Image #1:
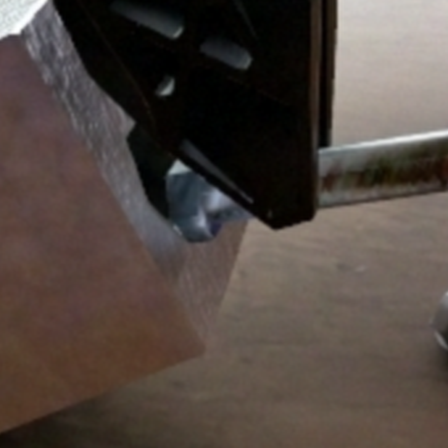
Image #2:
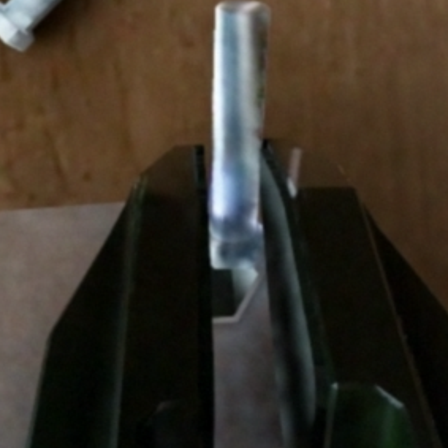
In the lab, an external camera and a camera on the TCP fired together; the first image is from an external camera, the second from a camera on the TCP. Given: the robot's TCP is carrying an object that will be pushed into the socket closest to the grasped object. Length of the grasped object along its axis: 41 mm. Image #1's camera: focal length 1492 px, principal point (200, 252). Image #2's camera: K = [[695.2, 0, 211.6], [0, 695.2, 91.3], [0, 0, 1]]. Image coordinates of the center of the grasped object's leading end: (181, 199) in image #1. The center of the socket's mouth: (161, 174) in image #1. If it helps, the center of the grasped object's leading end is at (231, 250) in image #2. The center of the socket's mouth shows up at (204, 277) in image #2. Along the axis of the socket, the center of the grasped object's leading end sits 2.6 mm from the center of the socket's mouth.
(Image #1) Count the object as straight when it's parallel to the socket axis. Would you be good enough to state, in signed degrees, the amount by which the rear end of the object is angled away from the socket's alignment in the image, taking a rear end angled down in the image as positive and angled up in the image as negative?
+14°

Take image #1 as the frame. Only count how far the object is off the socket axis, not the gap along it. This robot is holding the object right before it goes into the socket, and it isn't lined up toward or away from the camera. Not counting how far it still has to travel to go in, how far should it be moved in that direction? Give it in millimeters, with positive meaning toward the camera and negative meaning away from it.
-3 mm

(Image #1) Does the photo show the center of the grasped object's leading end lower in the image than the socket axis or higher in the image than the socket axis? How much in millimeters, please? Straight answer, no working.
lower, 4 mm

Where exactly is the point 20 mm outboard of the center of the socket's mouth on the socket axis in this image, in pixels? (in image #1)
(292, 116)

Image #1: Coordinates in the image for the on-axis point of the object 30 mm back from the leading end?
(402, 167)

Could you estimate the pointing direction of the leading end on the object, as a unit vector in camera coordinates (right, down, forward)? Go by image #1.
[-0.92, 0.12, 0.38]

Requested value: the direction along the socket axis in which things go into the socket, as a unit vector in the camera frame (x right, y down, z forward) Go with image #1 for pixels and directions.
[-0.86, 0.36, 0.36]

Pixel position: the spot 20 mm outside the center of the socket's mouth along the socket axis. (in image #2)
(193, 185)

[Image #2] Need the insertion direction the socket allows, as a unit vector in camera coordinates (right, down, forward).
[0.08, 0.81, 0.58]

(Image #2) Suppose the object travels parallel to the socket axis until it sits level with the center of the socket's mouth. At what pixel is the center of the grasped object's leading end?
(232, 261)

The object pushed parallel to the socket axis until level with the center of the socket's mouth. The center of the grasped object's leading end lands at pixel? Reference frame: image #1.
(164, 207)

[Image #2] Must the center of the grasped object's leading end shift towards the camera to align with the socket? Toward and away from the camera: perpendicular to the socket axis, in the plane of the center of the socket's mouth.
yes
